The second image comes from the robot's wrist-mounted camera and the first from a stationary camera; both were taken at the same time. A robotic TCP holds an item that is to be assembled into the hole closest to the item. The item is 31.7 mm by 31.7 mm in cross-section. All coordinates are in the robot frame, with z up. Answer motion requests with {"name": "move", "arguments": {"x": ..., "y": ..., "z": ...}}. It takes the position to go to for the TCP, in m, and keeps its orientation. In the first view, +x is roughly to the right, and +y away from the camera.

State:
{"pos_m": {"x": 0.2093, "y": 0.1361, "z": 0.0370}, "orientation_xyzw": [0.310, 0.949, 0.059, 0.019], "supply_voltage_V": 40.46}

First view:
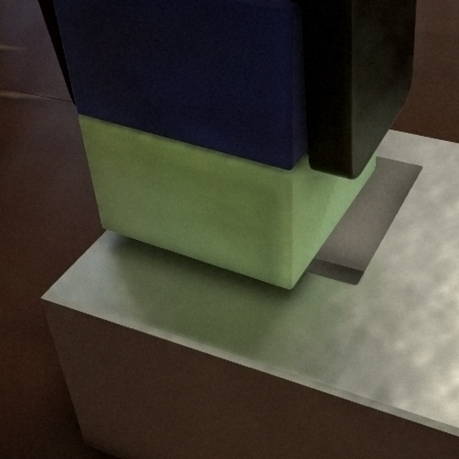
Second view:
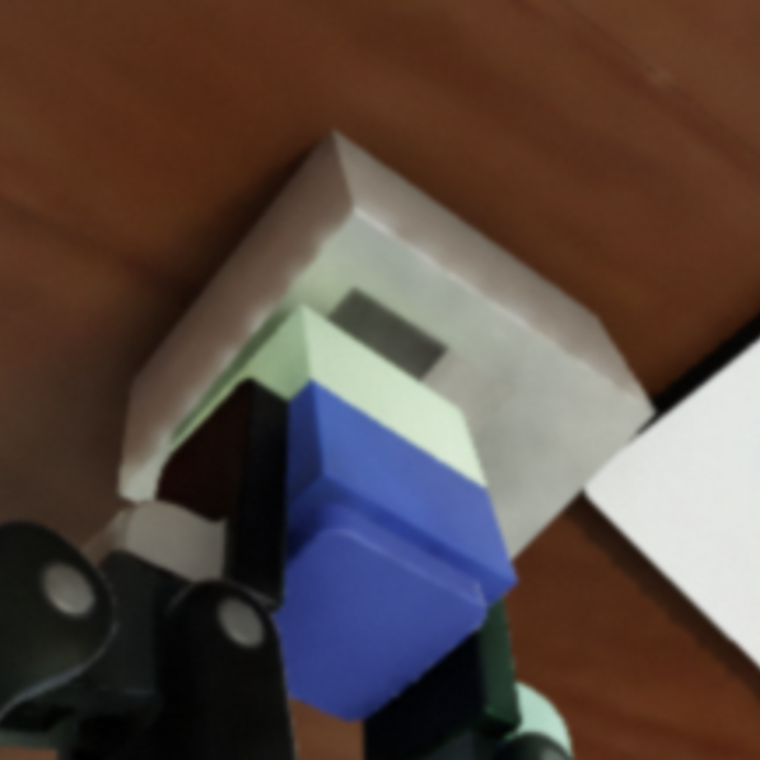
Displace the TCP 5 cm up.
{"name": "move", "arguments": {"x": 0.2093, "y": 0.1361, "z": 0.0870}}

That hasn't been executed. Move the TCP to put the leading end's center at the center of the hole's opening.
{"name": "move", "arguments": {"x": 0.2178, "y": 0.1374, "z": 0.0353}}
